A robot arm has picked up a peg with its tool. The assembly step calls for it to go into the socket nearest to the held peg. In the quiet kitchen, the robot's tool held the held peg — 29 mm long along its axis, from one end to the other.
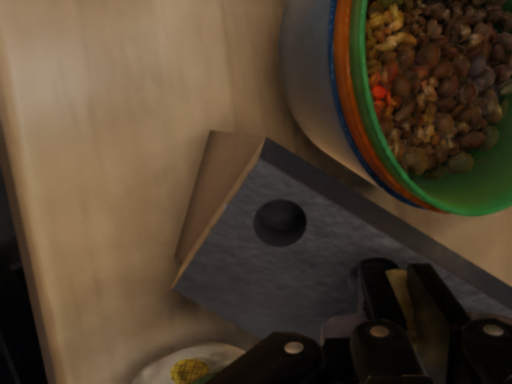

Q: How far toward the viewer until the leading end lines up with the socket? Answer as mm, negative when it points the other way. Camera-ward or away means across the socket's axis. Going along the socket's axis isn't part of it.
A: -0.3

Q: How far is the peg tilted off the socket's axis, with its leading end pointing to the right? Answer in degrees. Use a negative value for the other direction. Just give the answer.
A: 1

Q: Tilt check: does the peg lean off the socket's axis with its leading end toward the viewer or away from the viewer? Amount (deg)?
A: 9° toward

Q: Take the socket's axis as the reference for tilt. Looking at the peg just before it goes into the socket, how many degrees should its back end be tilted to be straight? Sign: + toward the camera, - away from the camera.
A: +9°
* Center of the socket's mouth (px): [374, 280]
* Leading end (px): [393, 282]
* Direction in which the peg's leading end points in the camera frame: [0.13, -0.58, 0.80]
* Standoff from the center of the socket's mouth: 2.5 mm
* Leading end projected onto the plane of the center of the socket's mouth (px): [392, 278]
